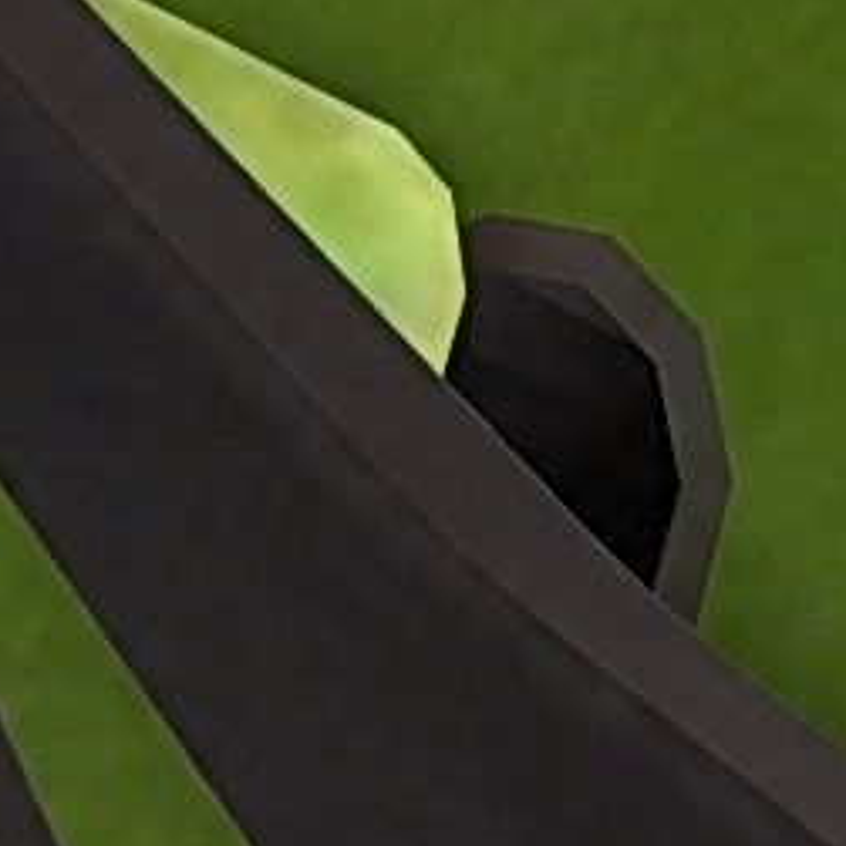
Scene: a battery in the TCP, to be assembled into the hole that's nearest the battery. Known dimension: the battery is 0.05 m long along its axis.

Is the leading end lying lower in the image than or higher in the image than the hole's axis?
higher

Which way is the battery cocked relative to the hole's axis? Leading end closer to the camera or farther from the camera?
closer
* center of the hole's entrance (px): (471, 500)
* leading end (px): (321, 327)
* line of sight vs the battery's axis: 45°
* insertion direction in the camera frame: [0.61, 0.43, 0.66]
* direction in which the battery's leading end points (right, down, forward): [0.67, 0.42, 0.60]
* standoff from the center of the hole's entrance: 11.1 mm
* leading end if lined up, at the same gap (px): (285, 417)
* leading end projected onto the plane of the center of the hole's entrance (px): (503, 415)
